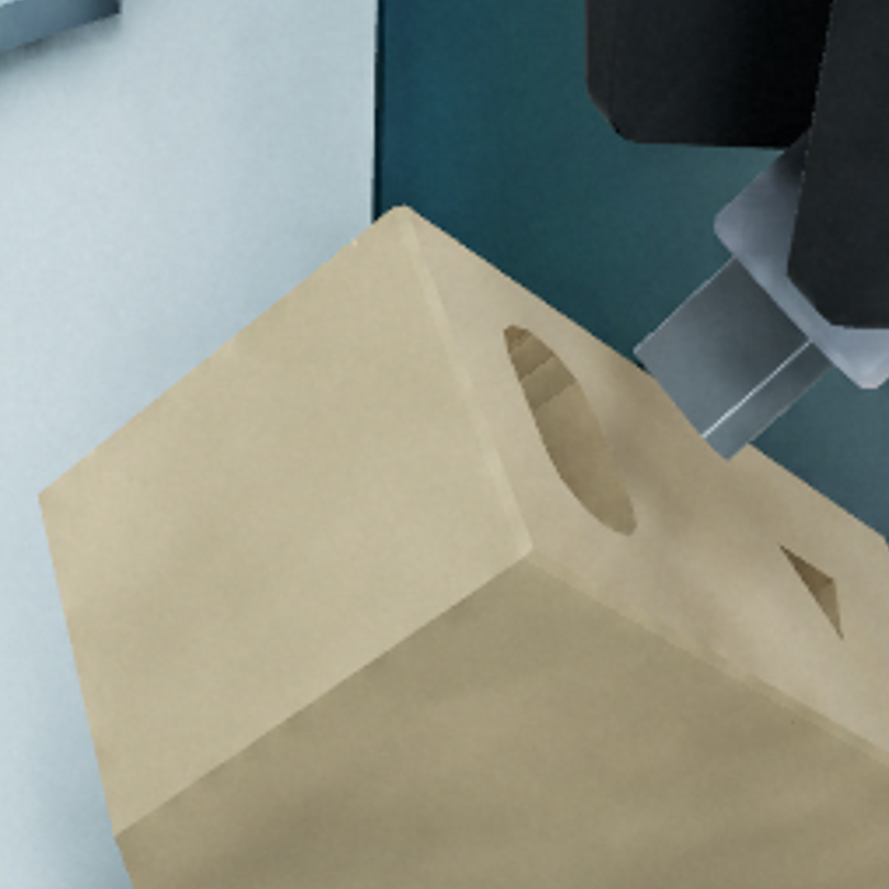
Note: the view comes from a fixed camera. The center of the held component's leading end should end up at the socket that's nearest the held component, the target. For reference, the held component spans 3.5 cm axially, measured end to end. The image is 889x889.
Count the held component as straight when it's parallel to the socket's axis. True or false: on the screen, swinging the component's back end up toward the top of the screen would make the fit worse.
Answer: True
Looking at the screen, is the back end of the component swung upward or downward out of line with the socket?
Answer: upward
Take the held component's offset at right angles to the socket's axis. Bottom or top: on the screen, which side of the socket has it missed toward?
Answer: bottom
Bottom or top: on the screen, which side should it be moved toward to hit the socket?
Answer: top
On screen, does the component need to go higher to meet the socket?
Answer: Yes
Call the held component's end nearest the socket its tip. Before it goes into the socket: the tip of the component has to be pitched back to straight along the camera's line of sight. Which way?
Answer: Away from the lens
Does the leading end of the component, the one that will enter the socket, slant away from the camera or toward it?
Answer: toward
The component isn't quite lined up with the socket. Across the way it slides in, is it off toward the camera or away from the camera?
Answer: toward
